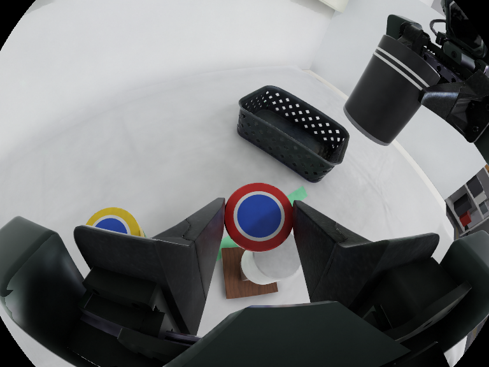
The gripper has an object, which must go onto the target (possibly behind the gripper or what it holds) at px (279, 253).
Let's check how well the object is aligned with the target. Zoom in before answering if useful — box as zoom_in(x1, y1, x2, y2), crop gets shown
zoom_in(150, 140, 360, 350)
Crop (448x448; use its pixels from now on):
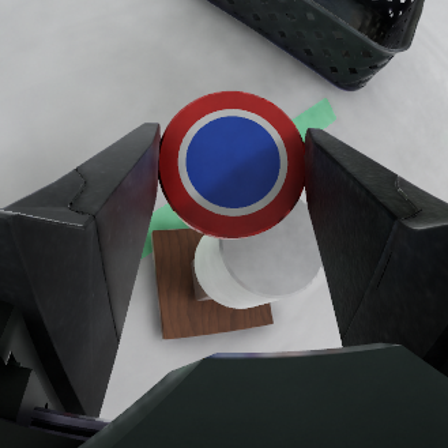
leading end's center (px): x=229, y=170
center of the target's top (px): x=275, y=241
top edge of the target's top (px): x=272, y=187
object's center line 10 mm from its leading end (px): x=232, y=163
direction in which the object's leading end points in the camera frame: [-0.01, 0.38, 0.93]
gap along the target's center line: 23 mm
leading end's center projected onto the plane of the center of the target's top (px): x=210, y=196
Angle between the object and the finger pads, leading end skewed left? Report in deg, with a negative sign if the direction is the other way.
0
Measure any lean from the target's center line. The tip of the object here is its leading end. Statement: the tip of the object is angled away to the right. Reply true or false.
true
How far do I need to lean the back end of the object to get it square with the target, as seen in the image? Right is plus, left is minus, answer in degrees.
11°
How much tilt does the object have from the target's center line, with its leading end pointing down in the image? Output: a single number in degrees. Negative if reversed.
-12
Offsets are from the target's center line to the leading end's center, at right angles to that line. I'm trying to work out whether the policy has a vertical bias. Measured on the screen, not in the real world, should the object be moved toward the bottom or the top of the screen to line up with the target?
Bottom
